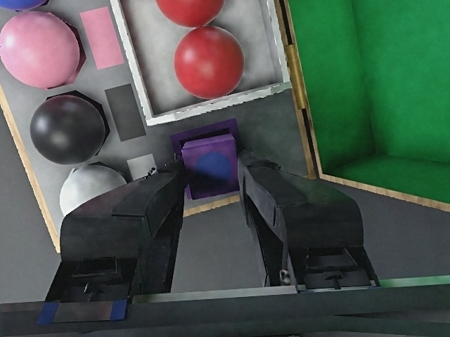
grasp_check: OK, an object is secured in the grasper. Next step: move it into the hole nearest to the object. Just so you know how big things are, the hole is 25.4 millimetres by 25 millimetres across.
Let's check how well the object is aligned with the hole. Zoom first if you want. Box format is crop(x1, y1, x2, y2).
crop(160, 110, 270, 220)
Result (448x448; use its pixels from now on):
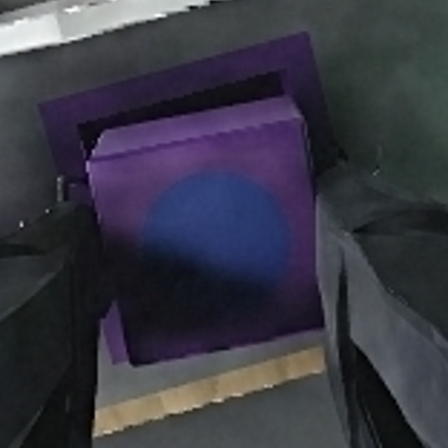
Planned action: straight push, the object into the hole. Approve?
No. Swing the object's rear end 6° to the right, pivoting on its leading end. Turn it 3° anticlockwise, as seen from its rear end. Then push it straight in.
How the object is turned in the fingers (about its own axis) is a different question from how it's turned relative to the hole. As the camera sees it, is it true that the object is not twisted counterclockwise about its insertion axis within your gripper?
No
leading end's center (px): (214, 206)
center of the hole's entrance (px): (208, 200)
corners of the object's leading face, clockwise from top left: (99, 130), (292, 93), (327, 281), (139, 317)
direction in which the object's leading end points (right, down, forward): [-0.04, -0.19, 0.98]
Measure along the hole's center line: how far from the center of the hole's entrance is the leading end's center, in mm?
Can't tell exactly from nearly end-on: probably 0 to 15 mm. A side view would help.
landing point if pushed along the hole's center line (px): (210, 199)
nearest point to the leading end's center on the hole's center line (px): (213, 207)
